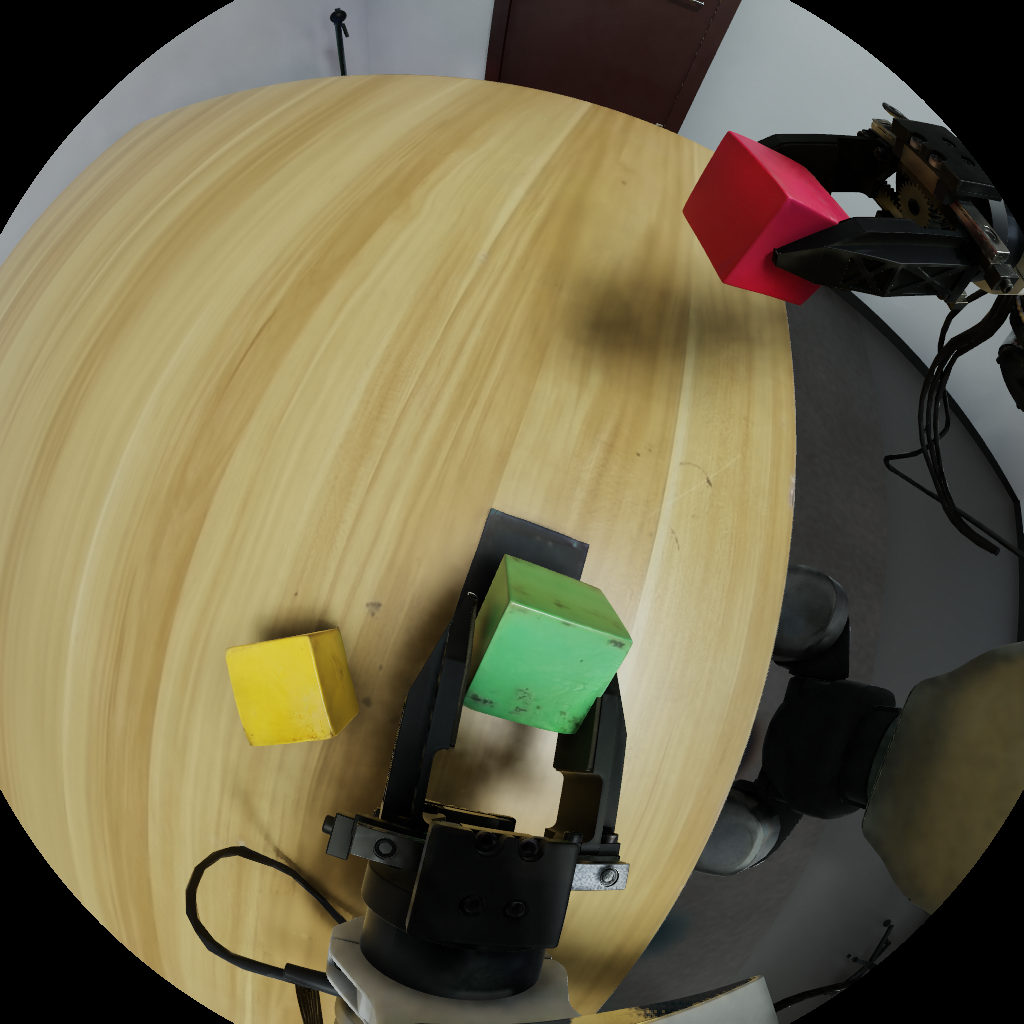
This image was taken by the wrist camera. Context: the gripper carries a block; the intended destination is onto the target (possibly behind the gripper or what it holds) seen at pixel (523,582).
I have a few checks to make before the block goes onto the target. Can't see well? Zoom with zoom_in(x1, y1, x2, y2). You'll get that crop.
zoom_in(350, 520, 680, 850)
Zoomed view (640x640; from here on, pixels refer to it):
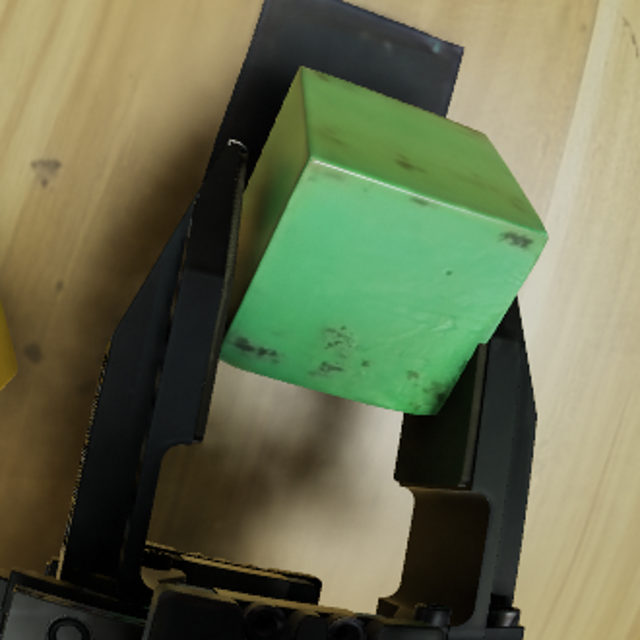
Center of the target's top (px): x=336, y=120
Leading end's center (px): x=354, y=187
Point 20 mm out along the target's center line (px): x=351, y=115
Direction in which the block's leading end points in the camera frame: [-0.05, -0.22, 0.97]
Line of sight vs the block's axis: 28°
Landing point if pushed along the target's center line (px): x=334, y=183
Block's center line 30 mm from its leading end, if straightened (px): x=388, y=193

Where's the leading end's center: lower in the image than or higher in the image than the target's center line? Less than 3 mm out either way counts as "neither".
Lower

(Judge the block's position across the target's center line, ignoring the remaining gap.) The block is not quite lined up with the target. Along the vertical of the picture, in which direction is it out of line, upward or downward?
Downward

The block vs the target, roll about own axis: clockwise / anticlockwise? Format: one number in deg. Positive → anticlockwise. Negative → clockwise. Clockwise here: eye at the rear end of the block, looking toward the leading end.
-3

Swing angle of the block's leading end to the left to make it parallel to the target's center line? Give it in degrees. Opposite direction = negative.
3

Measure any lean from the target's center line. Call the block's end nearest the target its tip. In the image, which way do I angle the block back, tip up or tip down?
Tip down

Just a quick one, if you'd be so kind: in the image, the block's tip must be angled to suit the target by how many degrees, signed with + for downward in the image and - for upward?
+25°

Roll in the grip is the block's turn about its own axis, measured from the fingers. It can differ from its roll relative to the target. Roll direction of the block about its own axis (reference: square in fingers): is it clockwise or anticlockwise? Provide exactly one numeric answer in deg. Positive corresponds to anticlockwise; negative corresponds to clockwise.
-3
